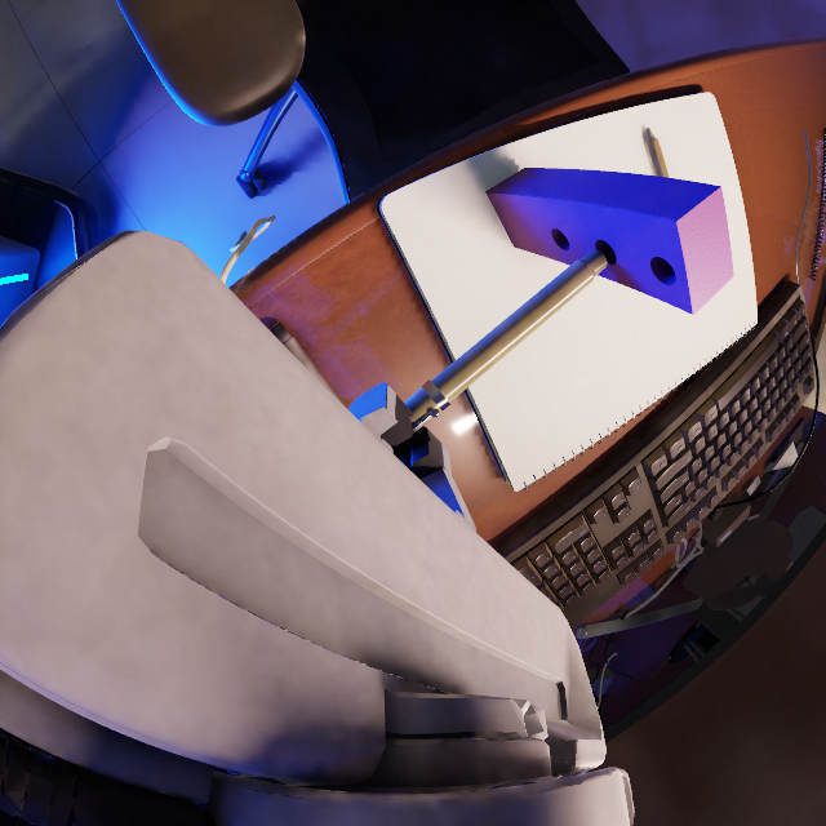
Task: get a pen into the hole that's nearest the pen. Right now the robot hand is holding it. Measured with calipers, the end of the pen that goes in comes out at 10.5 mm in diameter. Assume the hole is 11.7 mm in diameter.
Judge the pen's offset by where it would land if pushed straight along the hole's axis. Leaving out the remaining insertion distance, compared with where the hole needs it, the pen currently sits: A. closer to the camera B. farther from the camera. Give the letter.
B

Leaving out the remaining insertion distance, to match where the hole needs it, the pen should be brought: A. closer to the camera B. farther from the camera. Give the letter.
A

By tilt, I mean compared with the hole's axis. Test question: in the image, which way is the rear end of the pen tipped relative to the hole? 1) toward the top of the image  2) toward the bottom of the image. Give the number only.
2

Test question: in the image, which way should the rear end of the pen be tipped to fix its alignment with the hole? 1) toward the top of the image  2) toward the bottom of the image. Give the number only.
1
